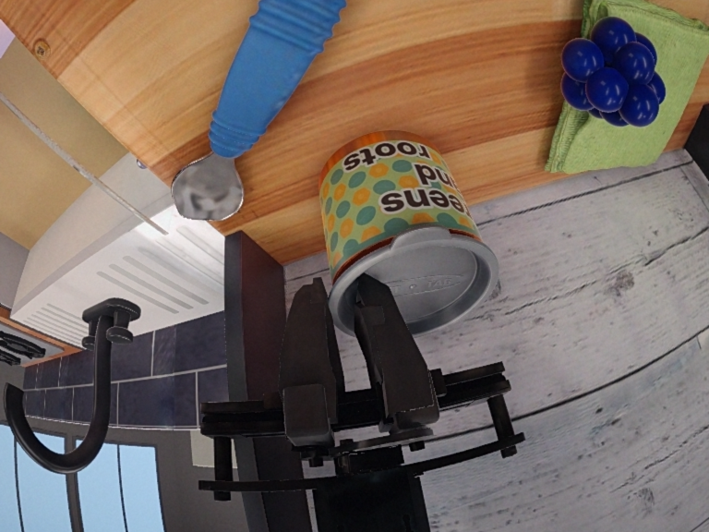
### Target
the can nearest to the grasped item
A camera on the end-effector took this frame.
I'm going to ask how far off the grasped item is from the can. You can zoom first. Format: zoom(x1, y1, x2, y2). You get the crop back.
zoom(260, 120, 530, 390)
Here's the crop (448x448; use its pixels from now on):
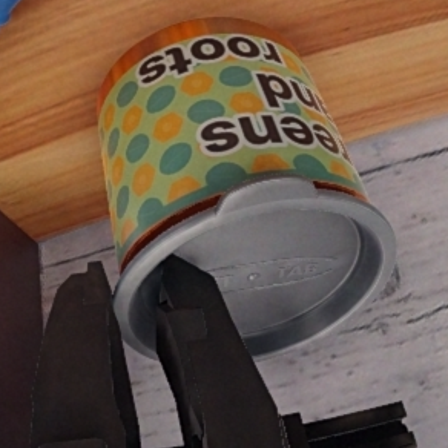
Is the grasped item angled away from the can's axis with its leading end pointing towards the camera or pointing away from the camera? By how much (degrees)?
away, 9 deg
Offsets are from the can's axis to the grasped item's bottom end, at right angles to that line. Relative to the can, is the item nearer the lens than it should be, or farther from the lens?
Nearer
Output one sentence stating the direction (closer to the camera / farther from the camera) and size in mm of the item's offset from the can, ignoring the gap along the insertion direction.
The item is 4 mm closer to the camera.
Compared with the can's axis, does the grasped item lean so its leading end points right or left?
left
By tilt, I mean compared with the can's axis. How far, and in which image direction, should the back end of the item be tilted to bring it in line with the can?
2° to the left
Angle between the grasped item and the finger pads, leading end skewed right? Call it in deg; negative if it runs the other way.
0
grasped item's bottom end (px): (252, 275)
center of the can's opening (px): (250, 260)
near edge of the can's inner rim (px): (232, 193)
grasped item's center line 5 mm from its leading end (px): (258, 293)
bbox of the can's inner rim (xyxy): [124, 184, 371, 312]
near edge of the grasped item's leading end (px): (231, 200)
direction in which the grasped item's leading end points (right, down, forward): [-0.14, -0.76, 0.63]
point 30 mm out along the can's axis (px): (280, 380)
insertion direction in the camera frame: [-0.15, -0.86, 0.49]
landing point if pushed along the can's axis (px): (247, 253)
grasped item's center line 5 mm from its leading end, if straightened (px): (257, 295)
